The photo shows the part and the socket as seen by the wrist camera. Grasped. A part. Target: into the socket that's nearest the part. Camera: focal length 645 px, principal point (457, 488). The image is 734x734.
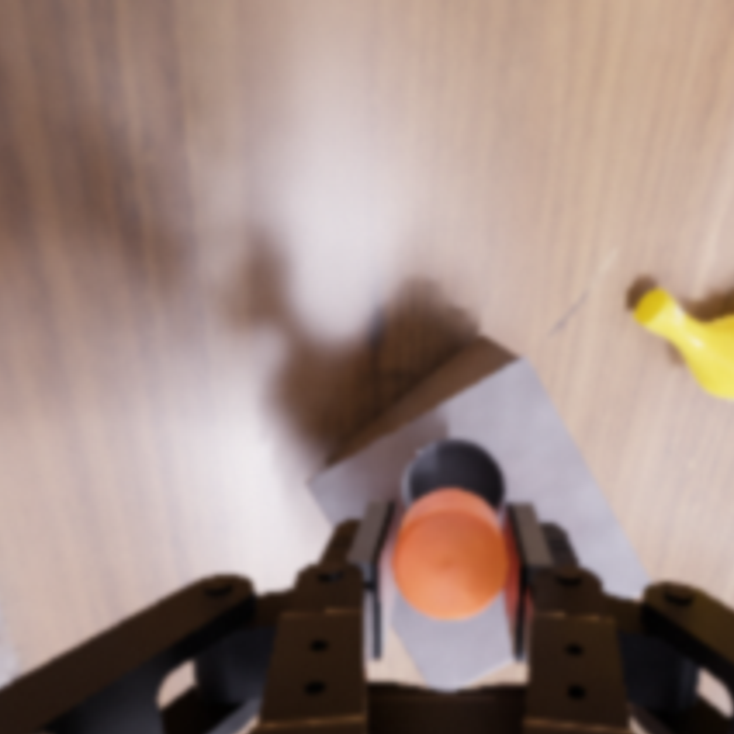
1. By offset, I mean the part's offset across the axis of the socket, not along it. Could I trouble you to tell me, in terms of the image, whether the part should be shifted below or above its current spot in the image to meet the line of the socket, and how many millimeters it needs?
Above, 11.8 mm
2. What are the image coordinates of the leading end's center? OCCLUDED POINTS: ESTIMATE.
(450, 539)
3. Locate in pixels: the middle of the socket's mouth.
(453, 490)
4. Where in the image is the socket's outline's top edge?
(453, 438)
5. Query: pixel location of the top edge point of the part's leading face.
(450, 489)
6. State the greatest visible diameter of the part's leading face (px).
103
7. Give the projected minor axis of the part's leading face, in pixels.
100
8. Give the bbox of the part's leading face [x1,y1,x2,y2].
[399, 489, 502, 589]
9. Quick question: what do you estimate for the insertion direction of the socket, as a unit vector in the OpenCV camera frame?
[0.06, -0.15, 0.99]
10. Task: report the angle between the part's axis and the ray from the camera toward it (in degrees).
13.9
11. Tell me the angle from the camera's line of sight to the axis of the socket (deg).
9.7
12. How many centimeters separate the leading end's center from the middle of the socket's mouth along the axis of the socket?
Can't tell exactly from nearly end-on: probably 0.00 to 1.80 cm. A side view would help.
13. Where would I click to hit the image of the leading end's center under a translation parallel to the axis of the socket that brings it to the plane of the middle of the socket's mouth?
(452, 532)
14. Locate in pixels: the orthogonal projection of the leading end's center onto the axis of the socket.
(451, 495)
